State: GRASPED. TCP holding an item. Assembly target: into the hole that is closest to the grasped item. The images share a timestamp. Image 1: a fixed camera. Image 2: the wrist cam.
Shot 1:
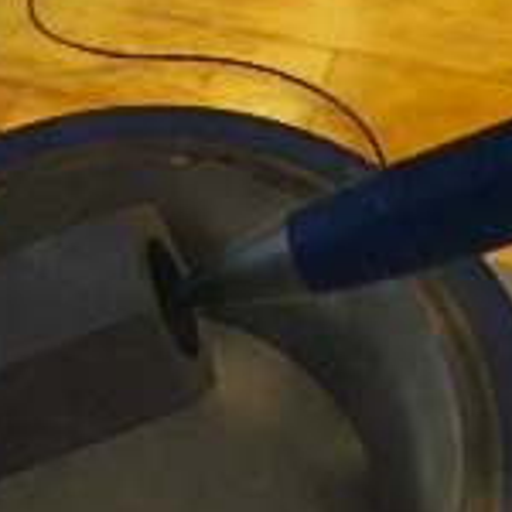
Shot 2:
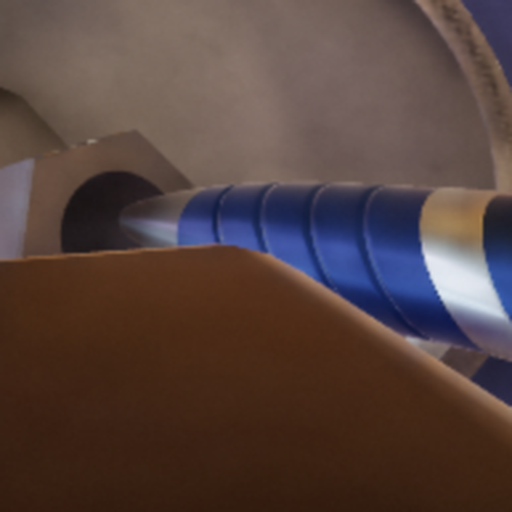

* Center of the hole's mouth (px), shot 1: (173, 297)
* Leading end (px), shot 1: (185, 294)
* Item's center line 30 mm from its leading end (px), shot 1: (459, 199)
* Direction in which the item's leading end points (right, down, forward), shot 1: [-0.86, 0.39, 0.34]
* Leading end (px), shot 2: (132, 219)
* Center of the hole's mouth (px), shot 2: (123, 240)
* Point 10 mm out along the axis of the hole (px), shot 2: (187, 224)
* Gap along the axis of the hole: 0.8 mm
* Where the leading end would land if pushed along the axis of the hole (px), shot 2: (127, 221)
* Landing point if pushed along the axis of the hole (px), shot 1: (178, 297)
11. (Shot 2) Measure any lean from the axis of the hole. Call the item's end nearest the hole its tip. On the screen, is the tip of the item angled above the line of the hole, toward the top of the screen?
Yes
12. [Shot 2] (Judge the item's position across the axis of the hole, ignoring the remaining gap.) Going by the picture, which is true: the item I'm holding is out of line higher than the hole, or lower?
higher
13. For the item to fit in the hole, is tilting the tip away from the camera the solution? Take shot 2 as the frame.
No
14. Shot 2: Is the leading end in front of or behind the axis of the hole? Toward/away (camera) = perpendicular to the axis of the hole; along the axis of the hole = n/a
Behind
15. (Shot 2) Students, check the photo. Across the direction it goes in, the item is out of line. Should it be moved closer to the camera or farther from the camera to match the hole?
Closer
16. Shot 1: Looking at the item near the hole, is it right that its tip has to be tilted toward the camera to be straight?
Yes
